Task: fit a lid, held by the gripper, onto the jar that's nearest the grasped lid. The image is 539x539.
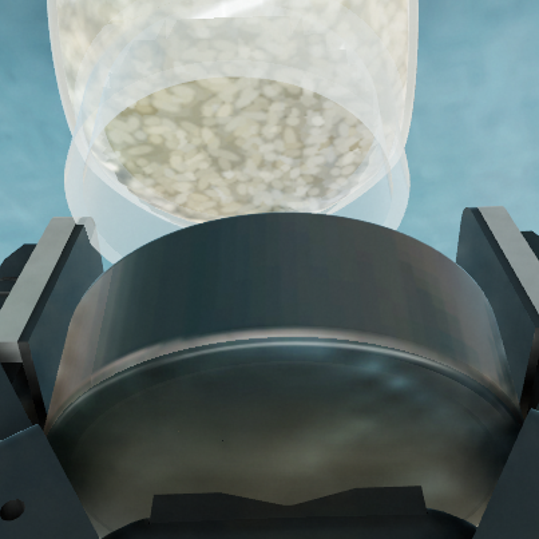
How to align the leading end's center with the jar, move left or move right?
left

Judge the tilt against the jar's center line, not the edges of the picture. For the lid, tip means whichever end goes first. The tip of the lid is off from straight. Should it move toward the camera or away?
toward

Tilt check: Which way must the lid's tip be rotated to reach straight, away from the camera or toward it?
The tip must be rotated 4° toward the camera.

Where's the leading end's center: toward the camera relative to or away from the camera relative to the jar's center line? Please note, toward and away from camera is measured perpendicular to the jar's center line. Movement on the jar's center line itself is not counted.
away

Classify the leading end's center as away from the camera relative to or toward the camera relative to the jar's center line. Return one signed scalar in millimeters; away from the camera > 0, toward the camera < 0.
5.8

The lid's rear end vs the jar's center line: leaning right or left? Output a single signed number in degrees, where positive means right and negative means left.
-1
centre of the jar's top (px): (239, 201)
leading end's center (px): (283, 364)
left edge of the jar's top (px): (65, 202)
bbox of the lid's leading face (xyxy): [68, 209, 497, 469]
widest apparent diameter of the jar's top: 345 px
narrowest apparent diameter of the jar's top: 242 px
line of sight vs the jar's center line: 46°
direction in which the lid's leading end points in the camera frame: [-0.02, -0.66, 0.75]
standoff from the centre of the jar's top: 29.4 mm
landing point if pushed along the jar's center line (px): (279, 223)
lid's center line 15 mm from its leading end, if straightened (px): (286, 457)
